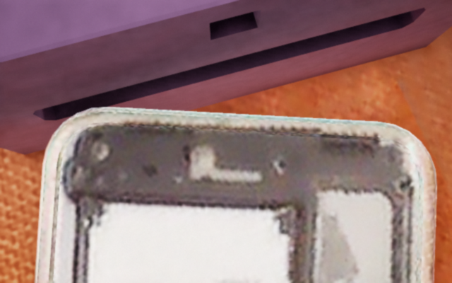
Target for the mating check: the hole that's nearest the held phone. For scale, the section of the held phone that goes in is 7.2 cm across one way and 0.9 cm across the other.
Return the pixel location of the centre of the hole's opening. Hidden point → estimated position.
[232, 66]
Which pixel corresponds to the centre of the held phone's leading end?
[242, 115]
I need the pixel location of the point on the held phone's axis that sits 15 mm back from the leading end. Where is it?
[238, 195]
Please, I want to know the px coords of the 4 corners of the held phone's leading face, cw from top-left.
[74, 104], [411, 122], [395, 126], [86, 109]
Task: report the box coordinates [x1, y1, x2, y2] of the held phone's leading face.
[74, 104, 411, 126]
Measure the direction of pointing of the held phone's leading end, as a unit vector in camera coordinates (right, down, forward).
[0.05, -1.00, 0.05]
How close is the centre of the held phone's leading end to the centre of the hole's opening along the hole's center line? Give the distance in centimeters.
0.92 cm
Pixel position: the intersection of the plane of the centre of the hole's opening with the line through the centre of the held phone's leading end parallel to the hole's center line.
[230, 69]
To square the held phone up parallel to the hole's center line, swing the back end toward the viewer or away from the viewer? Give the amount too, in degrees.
2.9 deg toward
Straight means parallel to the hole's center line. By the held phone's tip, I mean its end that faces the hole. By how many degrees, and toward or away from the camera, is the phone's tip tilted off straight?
2.9 degrees, toward the camera.
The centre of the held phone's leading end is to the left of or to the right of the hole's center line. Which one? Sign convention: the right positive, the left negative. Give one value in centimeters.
-0.05
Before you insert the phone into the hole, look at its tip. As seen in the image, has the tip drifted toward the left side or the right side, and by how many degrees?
The right side, 18.5 degrees
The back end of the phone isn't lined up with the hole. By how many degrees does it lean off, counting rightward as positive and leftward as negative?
-18.5°
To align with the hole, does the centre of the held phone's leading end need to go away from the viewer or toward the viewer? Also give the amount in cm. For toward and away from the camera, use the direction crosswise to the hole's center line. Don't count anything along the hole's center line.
0.20 cm toward
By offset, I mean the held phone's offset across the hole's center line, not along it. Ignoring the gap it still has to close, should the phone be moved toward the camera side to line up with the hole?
Yes
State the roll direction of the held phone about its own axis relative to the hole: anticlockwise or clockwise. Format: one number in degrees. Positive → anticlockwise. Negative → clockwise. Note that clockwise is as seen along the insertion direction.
-0.3
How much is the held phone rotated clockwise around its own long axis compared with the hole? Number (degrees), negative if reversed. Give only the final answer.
0.3
